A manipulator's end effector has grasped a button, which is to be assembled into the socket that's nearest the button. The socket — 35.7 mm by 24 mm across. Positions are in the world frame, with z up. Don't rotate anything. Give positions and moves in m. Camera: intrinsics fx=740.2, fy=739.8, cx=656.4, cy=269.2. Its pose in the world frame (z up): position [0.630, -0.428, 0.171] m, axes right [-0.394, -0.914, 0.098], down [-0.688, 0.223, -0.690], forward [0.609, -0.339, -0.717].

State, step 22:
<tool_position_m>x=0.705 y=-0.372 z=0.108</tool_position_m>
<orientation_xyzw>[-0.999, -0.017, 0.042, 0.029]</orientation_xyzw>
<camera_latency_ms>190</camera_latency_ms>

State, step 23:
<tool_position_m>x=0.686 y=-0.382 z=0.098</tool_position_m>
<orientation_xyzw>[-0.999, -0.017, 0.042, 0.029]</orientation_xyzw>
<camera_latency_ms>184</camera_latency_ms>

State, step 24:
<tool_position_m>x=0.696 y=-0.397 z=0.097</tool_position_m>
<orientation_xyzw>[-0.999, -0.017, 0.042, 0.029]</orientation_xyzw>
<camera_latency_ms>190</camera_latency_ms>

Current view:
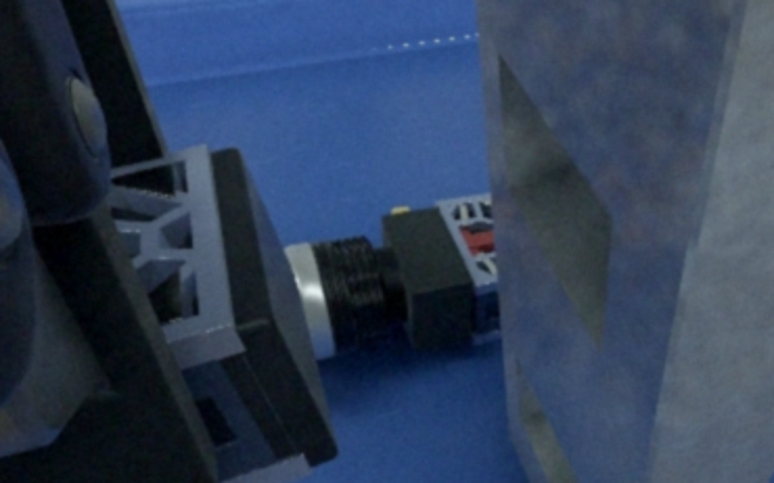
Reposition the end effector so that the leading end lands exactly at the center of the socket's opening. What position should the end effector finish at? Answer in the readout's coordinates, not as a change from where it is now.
x=0.700 y=-0.430 z=0.099

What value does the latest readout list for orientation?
[-0.999, -0.017, 0.042, 0.029]

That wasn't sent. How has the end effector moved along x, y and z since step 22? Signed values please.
x=-0.009 y=-0.025 z=-0.011
